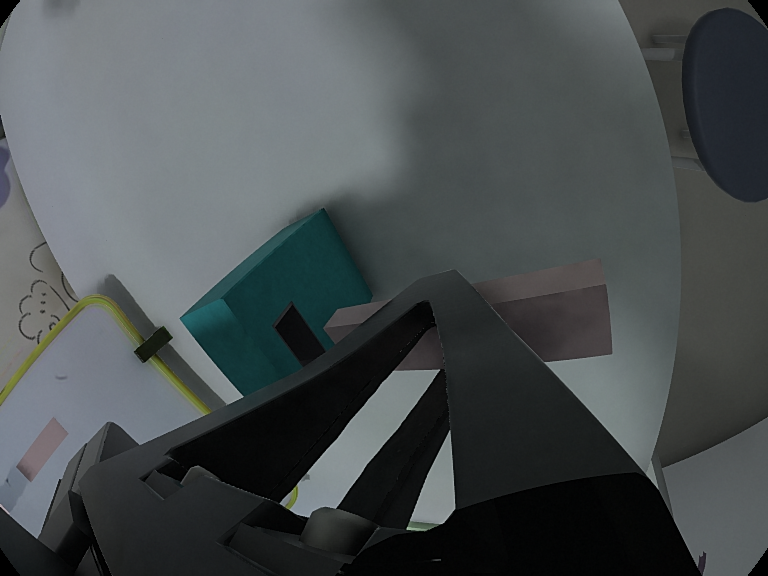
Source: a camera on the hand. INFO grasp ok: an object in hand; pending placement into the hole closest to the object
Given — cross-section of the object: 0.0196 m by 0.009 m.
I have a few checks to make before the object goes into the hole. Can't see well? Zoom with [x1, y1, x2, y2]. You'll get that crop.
[160, 90, 620, 550]
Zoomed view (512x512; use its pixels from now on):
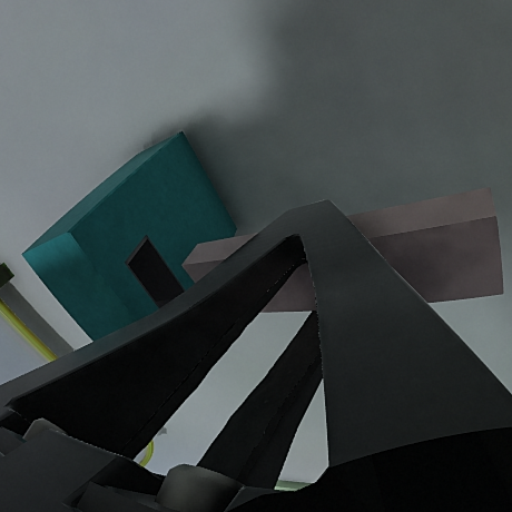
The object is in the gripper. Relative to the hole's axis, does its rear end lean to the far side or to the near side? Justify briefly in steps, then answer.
If it were straight, the object would be seen about 57° from end-on
It's seen about 45° from end-on
Its rear end leans 57 - 45 = 12° to the near side, so its leading end points to the far side
Answer: near side
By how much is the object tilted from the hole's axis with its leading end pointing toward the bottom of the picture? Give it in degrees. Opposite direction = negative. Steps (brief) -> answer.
Leading end at (208, 279)
50 mm back along its center line: (376, 261)
If it were straight, that would be at (381, 234)
The difference has a component of 22.5 px toward the bottom of the picture
At about 4.42 px/mm, that's 22.5 / 4.42 = 5.1 mm
Its rear end leans asin(5.1 / 50) = 6° that way, so its leading end points toward the top of the picture
Answer: -6
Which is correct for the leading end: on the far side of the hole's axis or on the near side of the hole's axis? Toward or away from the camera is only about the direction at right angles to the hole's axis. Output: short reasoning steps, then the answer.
Leading end at (208, 279), hole at (159, 281)
Gap along the axis ≈ 12.1 mm
Pushed straight in, it lands at (176, 286)
Its miss has a component of 14.6 px to the far side
Scale that way ≈ 2.09 px/mm
Offset = 14.6 / 2.09 = 7.0 mm
Answer: far side
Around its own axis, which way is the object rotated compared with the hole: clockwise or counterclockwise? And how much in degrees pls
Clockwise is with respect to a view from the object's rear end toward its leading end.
2° counterclockwise
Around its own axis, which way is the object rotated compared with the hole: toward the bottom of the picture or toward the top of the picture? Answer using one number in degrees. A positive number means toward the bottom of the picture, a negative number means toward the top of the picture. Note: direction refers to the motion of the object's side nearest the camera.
2
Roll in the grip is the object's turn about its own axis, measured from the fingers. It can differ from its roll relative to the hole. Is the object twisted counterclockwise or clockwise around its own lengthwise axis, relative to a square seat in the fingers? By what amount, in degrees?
1° counterclockwise
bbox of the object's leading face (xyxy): [181, 243, 231, 312]
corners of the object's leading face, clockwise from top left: (197, 243), (231, 291), (218, 312), (181, 265)
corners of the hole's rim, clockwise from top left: (147, 238), (187, 295), (173, 323), (127, 264)
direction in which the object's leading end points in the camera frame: [-0.78, 0.17, 0.61]
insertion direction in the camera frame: [-0.87, 0.27, 0.41]
